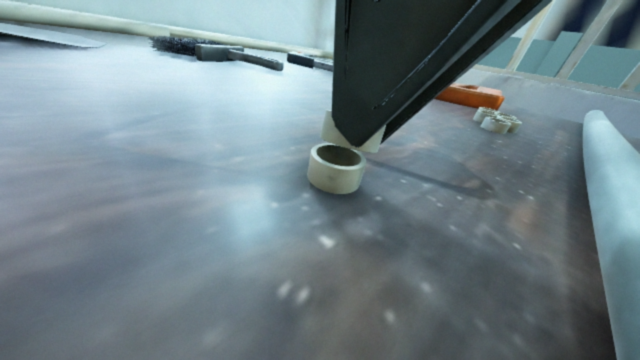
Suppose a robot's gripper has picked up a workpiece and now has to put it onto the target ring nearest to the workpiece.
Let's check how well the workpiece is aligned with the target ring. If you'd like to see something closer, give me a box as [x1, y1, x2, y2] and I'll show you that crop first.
[310, 100, 420, 210]
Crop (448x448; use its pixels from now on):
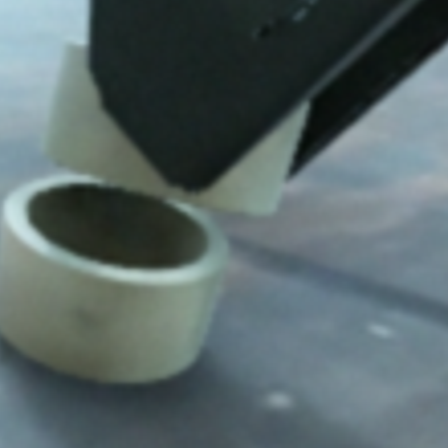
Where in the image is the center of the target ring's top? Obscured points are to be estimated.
[117, 223]
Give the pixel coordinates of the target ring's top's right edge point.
[232, 250]
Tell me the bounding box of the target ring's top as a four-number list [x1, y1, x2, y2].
[2, 174, 230, 283]
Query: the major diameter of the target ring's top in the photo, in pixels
232 px
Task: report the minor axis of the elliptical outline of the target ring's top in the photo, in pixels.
98 px
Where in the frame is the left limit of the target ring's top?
[5, 197]
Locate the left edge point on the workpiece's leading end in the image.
[39, 150]
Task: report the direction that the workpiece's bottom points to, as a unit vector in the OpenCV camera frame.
[-0.24, 0.92, 0.30]
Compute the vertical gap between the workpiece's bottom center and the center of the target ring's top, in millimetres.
5 mm
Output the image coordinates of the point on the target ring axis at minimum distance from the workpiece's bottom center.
[129, 172]
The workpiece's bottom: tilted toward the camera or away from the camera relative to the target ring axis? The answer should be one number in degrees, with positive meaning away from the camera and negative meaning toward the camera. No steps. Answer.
-15
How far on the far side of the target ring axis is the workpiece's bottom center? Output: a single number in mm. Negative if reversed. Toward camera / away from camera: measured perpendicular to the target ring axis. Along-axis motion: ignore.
-1
